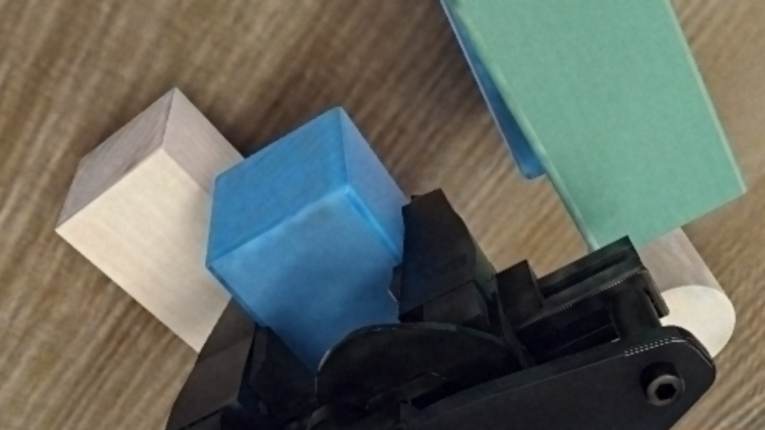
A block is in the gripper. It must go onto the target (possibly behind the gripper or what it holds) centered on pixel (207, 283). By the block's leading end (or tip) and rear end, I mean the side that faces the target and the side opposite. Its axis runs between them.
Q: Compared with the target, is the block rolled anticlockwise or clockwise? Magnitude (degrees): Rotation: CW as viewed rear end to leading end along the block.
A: 4.7° clockwise
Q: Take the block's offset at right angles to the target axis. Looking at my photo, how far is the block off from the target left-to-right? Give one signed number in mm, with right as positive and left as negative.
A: +31.6 mm
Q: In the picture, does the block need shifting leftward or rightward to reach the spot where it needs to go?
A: It needs shifting leftward.
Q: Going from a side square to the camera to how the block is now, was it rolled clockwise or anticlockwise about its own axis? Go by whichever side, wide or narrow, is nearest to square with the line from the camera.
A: anticlockwise
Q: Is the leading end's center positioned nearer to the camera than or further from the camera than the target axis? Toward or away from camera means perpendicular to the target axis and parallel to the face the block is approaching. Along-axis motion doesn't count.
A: nearer
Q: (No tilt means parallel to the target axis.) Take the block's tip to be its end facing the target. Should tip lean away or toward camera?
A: away
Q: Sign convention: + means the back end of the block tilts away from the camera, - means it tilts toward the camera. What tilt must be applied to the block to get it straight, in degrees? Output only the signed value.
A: -1.7
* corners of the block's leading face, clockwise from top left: (212, 174), (340, 102), (485, 307), (373, 362)
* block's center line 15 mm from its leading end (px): (363, 291)
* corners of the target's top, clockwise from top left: (48, 229), (162, 148), (348, 331), (245, 395)
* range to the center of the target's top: 19.7 cm
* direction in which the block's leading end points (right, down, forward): [-0.12, -0.55, 0.83]
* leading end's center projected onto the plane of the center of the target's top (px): (357, 237)
